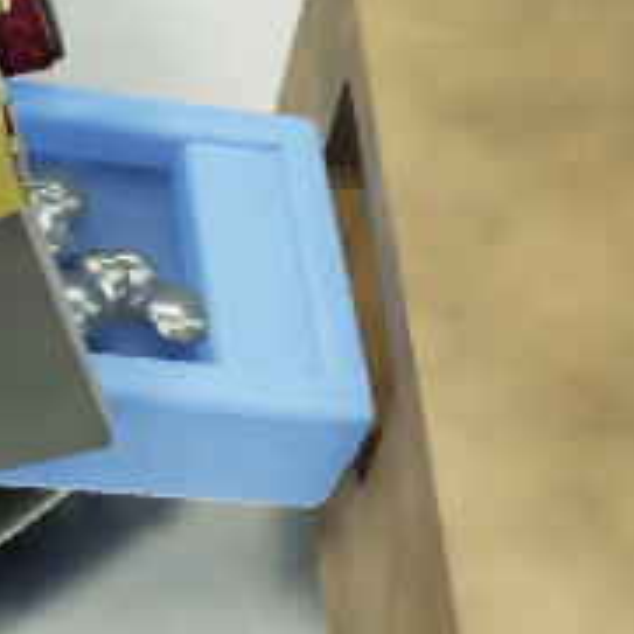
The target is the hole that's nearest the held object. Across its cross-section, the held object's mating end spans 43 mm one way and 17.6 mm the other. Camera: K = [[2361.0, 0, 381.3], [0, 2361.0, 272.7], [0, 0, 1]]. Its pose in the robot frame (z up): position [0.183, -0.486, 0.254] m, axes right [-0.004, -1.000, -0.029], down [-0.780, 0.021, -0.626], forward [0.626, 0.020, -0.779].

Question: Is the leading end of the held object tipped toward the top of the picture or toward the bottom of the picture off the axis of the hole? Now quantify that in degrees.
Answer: Down, 4°

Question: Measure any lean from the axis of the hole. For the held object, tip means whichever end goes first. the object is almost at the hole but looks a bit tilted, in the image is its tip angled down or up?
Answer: its tip is angled down.

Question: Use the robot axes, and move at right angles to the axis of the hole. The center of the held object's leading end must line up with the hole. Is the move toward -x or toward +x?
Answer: +x

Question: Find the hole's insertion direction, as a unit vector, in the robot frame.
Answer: [0.12, -0.96, -0.24]

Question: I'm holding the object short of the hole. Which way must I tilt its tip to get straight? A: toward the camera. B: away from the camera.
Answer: A

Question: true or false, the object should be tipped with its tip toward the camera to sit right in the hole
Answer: true

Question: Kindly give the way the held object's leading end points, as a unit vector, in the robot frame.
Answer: [0.14, -0.92, -0.38]
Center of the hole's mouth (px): [353, 277]
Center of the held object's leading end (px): [323, 309]
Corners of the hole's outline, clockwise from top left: [347, 69], [398, 389], [359, 497], [315, 182]
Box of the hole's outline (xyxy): [315, 69, 398, 497]
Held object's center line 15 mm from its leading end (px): [192, 295]
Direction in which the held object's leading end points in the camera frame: [0.93, 0.10, 0.36]
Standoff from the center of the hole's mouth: 2.7 mm
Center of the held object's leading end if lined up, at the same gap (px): [329, 276]
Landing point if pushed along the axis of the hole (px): [347, 310]
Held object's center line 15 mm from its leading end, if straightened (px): [187, 304]
